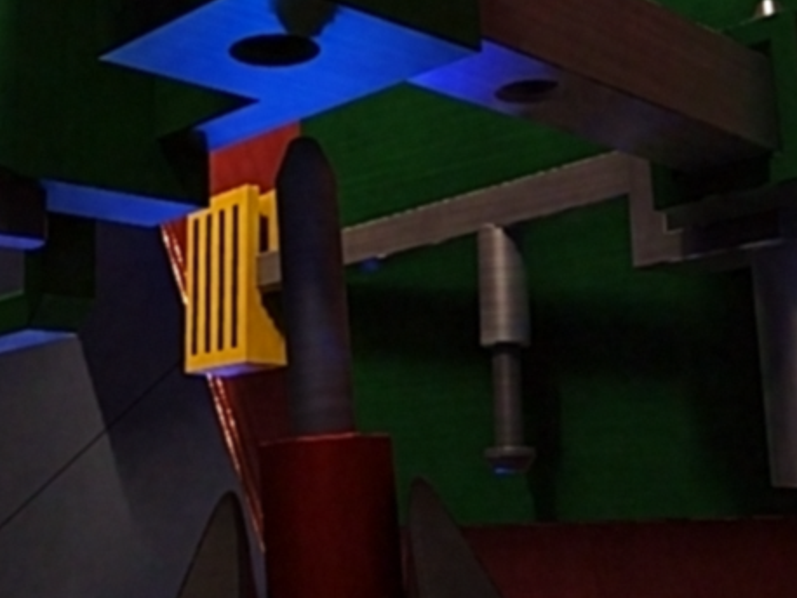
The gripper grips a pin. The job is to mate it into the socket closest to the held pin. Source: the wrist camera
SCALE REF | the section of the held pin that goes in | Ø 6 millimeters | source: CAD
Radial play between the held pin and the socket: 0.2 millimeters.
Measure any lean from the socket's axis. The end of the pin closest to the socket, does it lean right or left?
It leans left.
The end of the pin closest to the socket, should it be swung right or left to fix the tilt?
It should be swung right.
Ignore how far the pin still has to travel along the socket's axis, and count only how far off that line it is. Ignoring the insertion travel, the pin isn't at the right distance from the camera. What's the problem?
It's too far from the camera.
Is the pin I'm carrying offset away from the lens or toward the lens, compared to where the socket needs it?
It's offset away from the lens.
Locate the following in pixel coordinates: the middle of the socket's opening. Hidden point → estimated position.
(274, 48)
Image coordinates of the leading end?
(302, 139)
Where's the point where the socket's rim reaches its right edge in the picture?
(311, 47)
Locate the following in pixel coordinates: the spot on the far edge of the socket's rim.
(275, 61)
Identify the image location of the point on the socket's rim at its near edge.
(273, 34)
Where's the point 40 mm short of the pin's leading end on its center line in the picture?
(333, 565)
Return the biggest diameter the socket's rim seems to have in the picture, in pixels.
73 px
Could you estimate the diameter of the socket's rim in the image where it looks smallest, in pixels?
26 px
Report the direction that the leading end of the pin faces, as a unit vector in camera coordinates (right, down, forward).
[-0.07, -0.97, 0.24]
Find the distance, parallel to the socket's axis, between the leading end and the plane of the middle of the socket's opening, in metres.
0.0071 m
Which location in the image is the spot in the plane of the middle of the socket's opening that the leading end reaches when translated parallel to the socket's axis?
(300, 70)
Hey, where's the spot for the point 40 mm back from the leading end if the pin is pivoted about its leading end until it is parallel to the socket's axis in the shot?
(317, 566)
